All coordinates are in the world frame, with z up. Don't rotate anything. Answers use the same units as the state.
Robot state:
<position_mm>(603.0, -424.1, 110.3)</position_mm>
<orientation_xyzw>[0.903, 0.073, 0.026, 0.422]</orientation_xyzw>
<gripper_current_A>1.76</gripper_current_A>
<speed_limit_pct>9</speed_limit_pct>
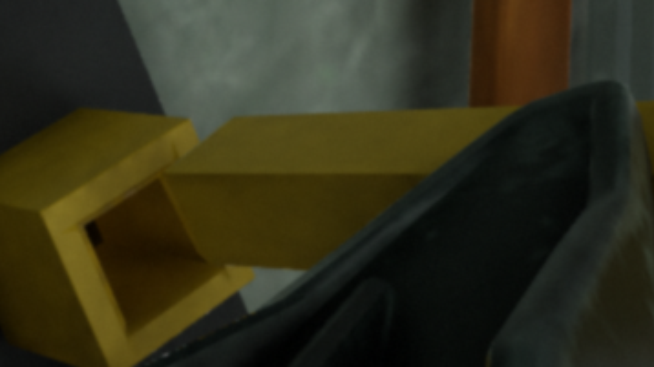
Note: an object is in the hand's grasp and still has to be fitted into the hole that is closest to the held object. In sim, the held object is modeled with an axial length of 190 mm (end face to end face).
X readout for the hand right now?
603.0
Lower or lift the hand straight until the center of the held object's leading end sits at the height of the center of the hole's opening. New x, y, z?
(603.0, -424.1, 98.1)
